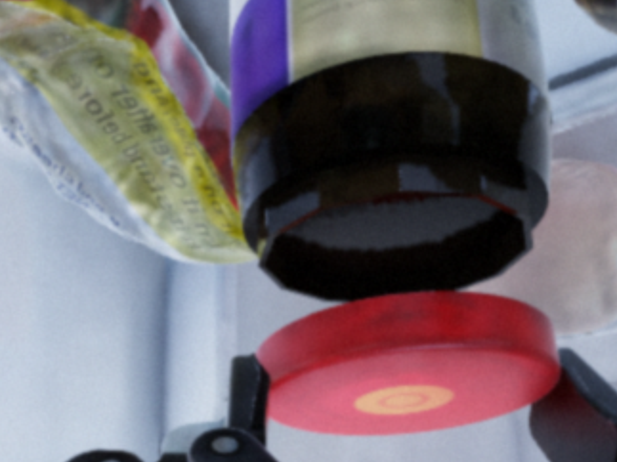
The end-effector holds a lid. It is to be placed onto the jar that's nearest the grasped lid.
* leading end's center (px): (398, 353)
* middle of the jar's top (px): (391, 257)
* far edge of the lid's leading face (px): (401, 395)
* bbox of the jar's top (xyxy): [260, 191, 533, 303]
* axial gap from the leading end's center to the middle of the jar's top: 18.2 mm
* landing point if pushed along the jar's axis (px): (392, 276)

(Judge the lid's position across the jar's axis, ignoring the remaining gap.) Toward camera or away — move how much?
11.1 mm toward the camera.

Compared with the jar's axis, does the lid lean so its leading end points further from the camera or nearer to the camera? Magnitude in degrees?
3.8° further

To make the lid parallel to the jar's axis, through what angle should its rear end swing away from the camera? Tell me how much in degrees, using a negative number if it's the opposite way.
3.8
